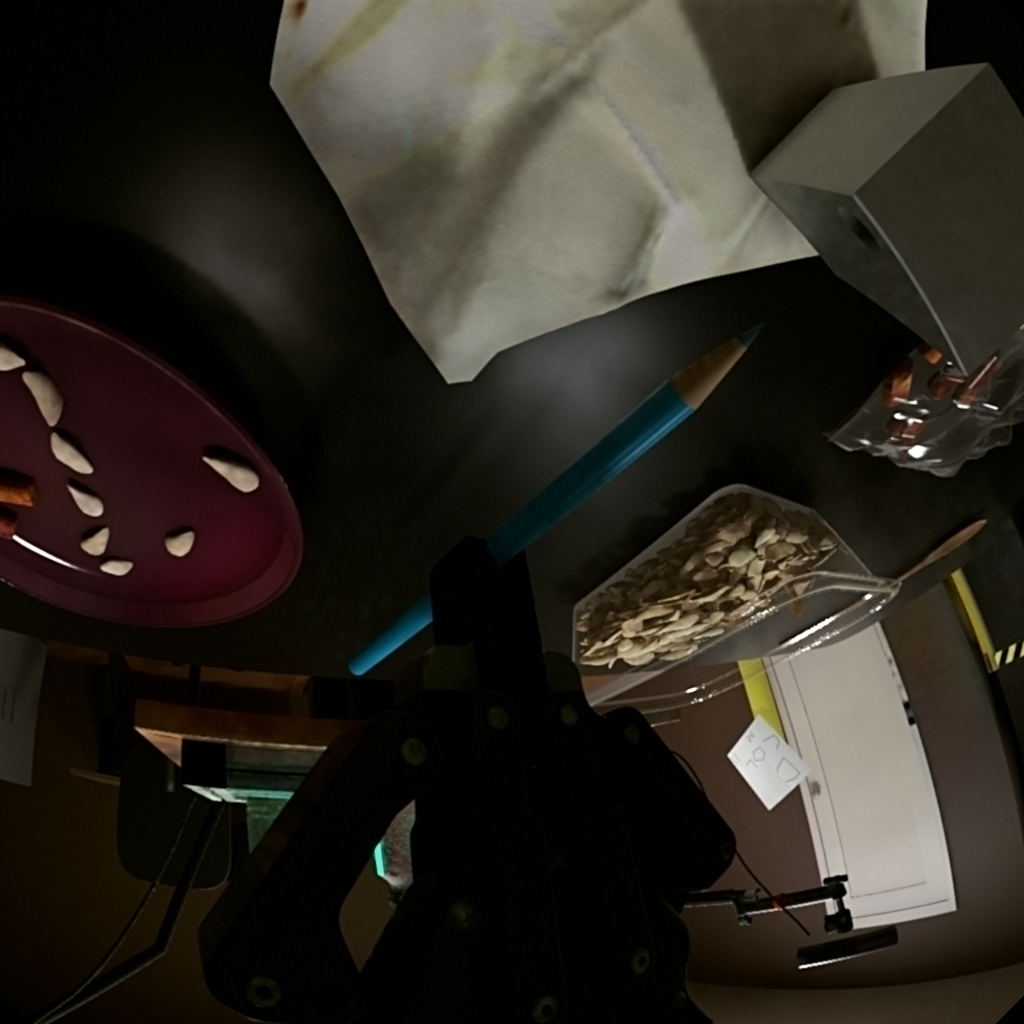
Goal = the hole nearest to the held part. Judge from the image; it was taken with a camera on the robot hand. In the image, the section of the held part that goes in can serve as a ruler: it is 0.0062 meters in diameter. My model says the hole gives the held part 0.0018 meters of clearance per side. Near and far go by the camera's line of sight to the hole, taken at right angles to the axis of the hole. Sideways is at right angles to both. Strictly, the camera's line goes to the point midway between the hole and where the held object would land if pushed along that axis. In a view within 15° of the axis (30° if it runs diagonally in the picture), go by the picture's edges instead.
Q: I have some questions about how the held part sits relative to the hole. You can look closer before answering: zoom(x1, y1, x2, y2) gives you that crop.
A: zoom(650, 100, 940, 390)
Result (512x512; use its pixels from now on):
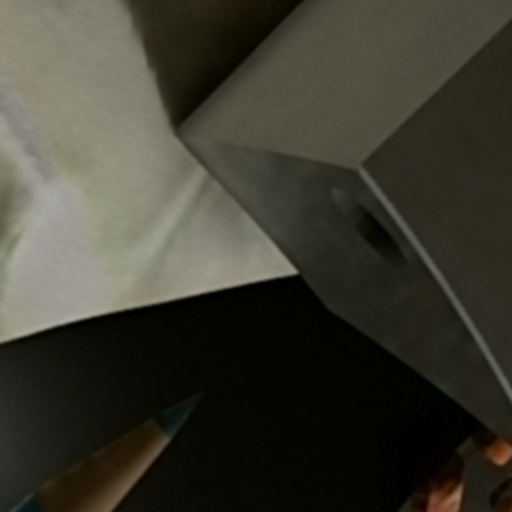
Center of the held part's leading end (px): [207, 389]
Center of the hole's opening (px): [370, 230]
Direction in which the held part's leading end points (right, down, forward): [0.58, -0.52, -0.62]
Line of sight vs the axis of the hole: 76°
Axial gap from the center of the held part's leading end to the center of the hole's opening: 22.7 mm
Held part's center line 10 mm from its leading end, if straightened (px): [134, 456]
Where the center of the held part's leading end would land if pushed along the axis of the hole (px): [370, 236]
